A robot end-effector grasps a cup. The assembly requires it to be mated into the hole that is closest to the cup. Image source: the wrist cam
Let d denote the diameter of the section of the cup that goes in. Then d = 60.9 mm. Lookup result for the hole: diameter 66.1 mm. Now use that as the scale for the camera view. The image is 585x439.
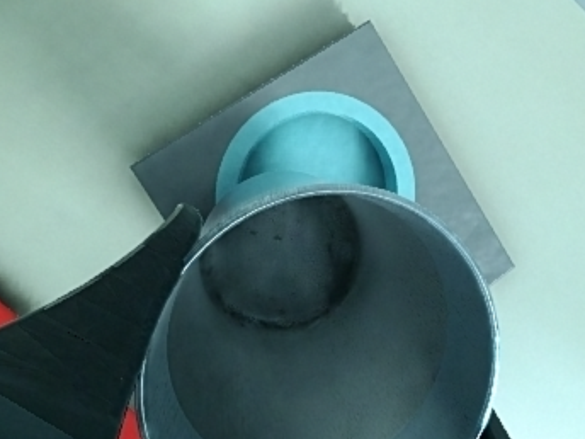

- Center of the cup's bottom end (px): (281, 250)
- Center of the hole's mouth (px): (319, 193)
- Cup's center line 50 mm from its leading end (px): (306, 310)
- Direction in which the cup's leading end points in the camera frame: [-0.18, -0.02, 0.98]
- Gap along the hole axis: 10.3 mm
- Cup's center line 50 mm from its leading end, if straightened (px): (310, 300)
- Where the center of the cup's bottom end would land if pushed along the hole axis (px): (276, 243)
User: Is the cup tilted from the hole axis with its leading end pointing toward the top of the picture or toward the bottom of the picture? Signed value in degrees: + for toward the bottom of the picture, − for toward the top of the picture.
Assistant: -3
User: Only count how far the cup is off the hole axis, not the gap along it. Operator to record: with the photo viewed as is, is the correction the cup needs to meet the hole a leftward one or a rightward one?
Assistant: Rightward
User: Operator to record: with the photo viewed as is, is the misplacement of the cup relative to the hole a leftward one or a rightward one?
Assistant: Leftward
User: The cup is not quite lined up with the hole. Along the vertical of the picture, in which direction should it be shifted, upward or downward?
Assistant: Upward
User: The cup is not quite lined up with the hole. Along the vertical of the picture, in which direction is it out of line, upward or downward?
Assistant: Downward
